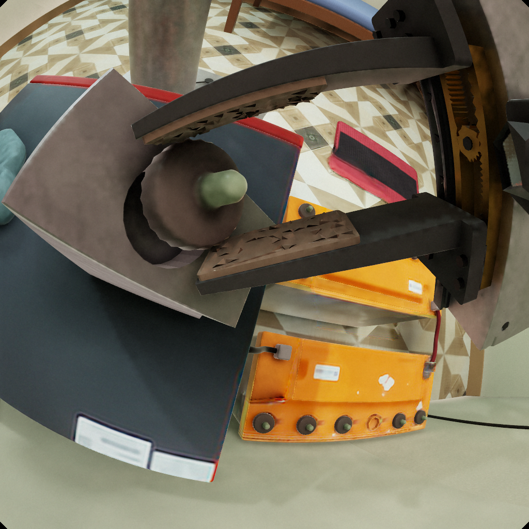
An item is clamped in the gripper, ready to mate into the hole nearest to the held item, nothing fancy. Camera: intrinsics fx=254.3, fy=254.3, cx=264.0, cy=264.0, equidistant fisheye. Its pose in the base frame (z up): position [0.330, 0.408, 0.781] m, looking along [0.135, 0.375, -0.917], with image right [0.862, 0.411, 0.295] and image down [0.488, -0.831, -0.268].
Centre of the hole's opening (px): (174, 214)
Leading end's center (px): (188, 196)
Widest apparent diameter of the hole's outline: 107 px
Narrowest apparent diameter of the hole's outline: 92 px
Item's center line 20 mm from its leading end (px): (228, 187)
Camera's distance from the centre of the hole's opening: 8.8 cm
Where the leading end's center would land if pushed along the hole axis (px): (181, 197)
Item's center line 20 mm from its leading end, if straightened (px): (228, 188)
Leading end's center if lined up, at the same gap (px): (180, 213)
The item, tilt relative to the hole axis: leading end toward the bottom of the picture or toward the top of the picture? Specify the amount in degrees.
Down, 1 degree
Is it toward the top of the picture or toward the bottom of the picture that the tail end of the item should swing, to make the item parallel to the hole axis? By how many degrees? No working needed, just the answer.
Down, 1 degree
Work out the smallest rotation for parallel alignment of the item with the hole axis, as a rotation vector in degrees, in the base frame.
[1, 0, 0]
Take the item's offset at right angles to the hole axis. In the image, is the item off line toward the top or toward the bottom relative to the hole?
Toward the top
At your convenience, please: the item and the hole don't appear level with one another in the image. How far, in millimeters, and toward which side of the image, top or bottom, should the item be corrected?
Toward the bottom, 5.2 mm
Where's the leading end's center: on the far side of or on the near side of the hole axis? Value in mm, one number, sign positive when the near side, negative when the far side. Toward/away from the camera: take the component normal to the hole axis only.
-4.1
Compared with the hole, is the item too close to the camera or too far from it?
Too far
